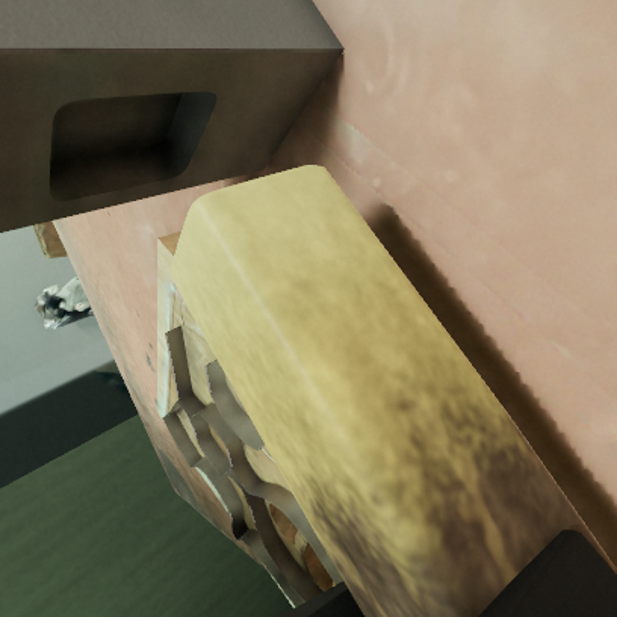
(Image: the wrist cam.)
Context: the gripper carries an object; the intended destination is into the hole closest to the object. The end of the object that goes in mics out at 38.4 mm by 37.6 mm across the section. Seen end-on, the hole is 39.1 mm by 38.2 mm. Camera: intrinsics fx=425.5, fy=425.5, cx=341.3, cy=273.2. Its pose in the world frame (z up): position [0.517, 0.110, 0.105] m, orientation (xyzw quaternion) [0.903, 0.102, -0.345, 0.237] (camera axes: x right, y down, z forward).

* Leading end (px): (241, 215)
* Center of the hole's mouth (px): (134, 147)
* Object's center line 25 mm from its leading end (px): (294, 296)
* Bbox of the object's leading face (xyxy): [165, 156, 322, 272]
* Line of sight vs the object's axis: 68.4 degrees
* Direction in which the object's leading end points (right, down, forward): [-0.55, -0.82, 0.14]
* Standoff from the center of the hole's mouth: 29.8 mm
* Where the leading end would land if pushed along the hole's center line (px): (183, 121)
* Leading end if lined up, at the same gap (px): (192, 244)
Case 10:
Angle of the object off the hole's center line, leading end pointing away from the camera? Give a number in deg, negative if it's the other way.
3.5
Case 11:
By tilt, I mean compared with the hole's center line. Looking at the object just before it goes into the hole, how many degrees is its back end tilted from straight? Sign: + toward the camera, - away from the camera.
+3.5°
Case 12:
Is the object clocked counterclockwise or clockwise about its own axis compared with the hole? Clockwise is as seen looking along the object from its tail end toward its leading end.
Counterclockwise
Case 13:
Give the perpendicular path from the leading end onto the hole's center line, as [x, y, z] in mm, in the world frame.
[-5.5, -5.9, 11.8]
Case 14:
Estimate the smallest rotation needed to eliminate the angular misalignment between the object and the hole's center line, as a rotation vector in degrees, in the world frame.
[1, 1, -4]
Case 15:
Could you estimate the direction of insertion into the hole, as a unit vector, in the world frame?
[-0.73, 0.68, 0.00]
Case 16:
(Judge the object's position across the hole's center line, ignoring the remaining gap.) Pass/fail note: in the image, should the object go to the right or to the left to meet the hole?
To the left
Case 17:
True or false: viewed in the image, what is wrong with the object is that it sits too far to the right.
True
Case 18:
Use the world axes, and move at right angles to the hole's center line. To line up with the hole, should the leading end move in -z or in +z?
+z
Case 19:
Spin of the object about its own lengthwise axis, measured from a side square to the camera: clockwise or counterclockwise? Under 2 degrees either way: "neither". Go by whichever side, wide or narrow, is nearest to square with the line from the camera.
Clockwise
